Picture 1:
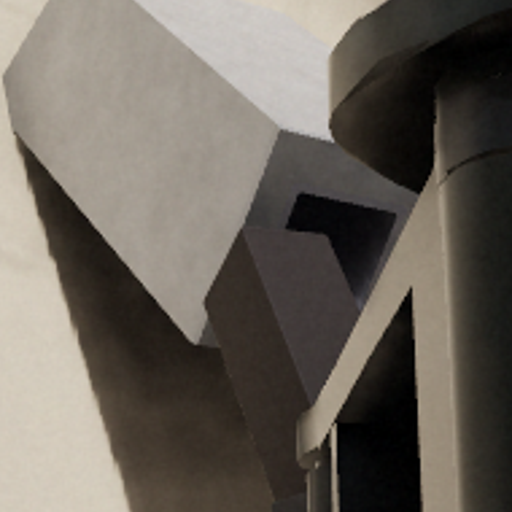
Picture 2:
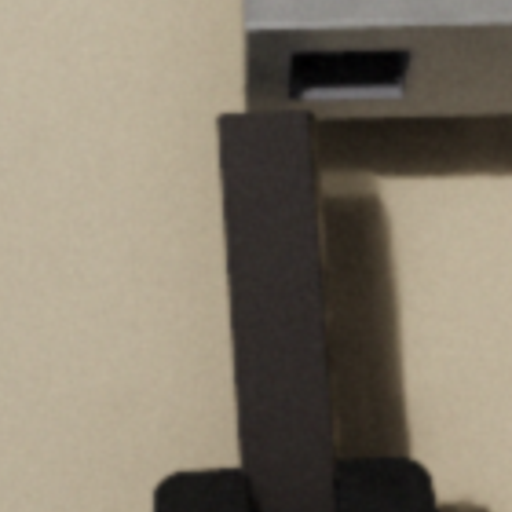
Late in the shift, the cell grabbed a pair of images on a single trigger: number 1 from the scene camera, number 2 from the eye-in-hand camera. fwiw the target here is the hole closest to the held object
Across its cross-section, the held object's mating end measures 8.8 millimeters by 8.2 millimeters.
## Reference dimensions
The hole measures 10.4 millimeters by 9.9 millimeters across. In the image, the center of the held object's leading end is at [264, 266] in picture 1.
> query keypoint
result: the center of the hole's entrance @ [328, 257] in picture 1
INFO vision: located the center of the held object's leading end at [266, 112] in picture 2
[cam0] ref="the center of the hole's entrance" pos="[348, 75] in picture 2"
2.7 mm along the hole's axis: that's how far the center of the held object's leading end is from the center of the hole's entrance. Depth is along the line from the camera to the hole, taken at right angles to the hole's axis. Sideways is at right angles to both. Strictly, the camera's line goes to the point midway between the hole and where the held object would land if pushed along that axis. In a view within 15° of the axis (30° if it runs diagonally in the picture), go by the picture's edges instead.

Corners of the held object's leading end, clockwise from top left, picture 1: [239, 223], [327, 232], [287, 306], [200, 300]
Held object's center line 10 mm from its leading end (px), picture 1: [297, 355]
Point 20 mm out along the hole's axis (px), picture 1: [435, 359]
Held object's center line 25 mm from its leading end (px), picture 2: [283, 415]
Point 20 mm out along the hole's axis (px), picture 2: [362, 307]
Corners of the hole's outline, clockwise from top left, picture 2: [291, 52], [411, 49], [402, 97], [288, 100]
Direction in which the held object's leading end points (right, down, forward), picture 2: [-0.05, -0.99, 0.13]
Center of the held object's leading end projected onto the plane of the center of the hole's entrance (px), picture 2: [265, 82]
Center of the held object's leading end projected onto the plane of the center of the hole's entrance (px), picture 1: [251, 253]
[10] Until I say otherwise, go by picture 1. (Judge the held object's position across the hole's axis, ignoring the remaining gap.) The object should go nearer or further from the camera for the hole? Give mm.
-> Further, 5.6 mm.
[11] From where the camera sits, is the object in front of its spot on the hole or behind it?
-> in front
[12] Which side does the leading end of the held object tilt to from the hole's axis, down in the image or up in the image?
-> Up
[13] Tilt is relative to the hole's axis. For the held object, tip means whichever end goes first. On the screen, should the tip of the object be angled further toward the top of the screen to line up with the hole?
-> No
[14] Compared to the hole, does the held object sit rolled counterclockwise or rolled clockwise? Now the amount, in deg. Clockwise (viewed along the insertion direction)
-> Counterclockwise, 6°
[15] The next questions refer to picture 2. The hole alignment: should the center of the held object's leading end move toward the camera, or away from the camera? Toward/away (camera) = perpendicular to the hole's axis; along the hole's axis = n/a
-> Toward
